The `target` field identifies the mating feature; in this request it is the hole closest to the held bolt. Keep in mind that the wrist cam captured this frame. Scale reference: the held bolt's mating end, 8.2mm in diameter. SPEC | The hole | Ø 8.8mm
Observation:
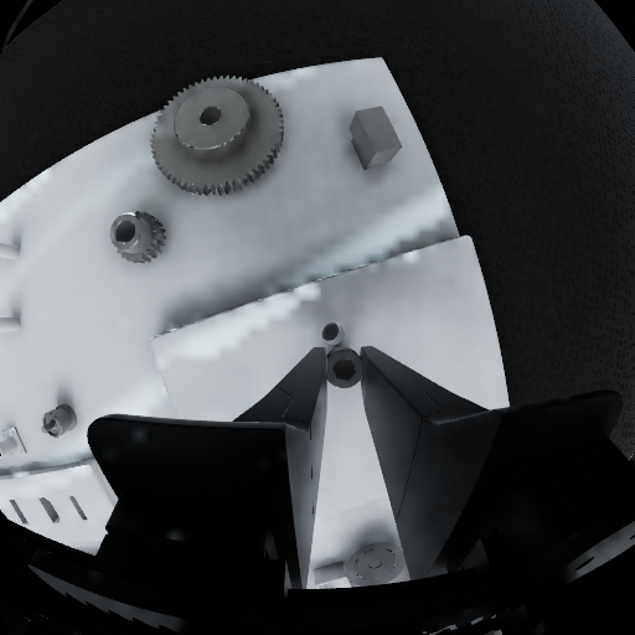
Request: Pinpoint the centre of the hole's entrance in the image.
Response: (333, 333)

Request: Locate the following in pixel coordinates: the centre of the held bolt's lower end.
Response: (338, 356)

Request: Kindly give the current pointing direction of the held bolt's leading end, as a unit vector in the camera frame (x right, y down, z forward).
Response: [0.00, -0.02, 1.00]

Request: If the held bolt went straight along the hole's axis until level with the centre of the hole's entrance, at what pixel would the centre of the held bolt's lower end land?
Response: (338, 356)

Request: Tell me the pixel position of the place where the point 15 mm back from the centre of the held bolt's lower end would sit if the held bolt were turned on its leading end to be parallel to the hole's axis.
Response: (345, 363)

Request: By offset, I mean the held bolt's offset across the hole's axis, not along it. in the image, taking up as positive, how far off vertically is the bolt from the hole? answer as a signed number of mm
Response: -9.3 mm

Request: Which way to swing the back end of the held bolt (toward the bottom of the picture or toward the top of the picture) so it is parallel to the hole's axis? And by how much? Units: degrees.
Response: 2 deg down

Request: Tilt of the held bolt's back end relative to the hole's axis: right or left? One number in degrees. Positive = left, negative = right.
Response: 5

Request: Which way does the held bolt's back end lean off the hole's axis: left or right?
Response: left

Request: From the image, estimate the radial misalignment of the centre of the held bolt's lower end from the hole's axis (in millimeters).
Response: 9.5
